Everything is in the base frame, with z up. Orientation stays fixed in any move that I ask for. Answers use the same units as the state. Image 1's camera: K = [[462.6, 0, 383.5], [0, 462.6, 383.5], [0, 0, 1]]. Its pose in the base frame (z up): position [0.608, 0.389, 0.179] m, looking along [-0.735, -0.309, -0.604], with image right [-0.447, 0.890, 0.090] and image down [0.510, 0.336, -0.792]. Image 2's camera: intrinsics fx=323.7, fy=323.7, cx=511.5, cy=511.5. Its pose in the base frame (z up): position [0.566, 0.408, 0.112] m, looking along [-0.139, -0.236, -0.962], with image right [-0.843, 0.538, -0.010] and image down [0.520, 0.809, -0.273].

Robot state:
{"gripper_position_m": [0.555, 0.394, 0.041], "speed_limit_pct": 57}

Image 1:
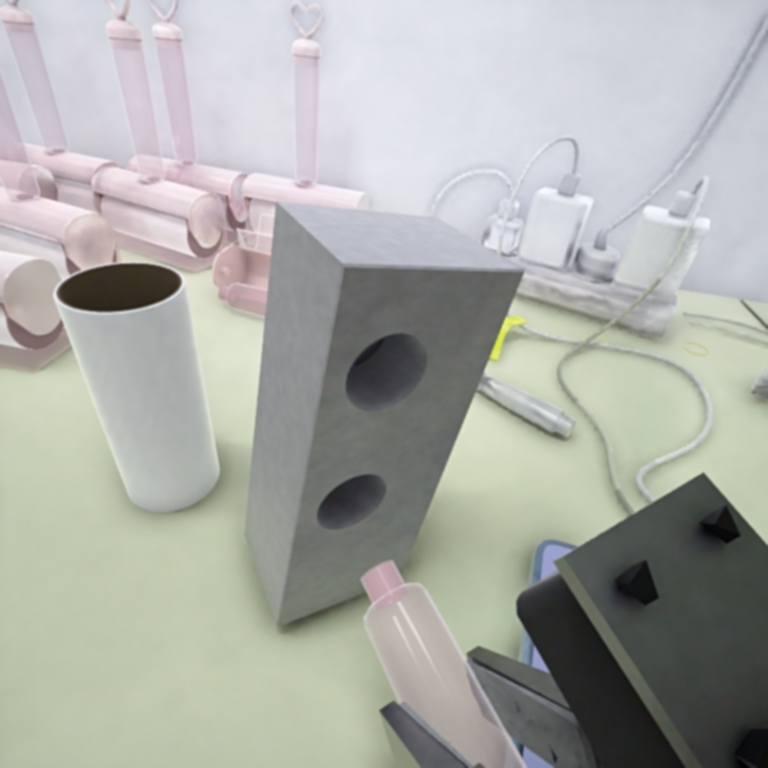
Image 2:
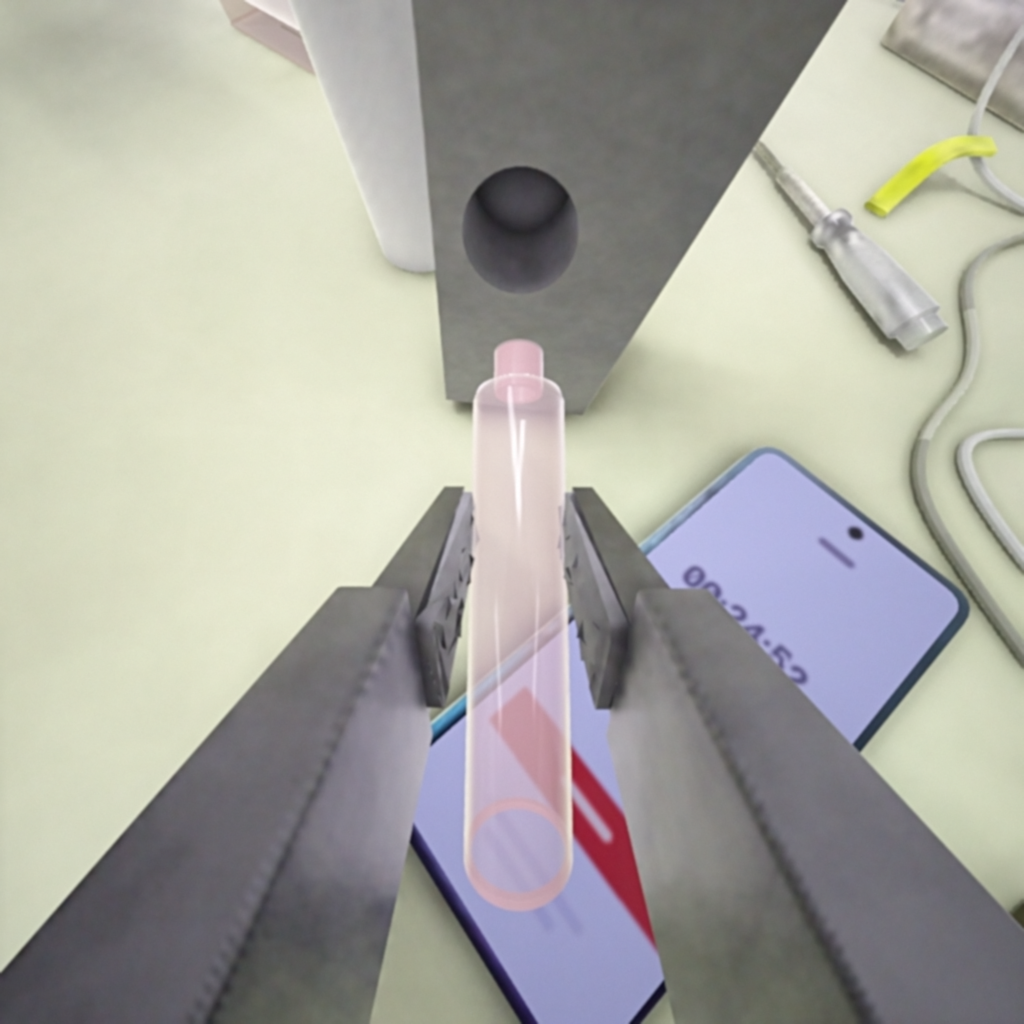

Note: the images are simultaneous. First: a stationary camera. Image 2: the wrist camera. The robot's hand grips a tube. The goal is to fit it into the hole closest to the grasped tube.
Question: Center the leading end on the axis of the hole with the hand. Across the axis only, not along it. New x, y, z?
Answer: [0.555, 0.394, 0.053]
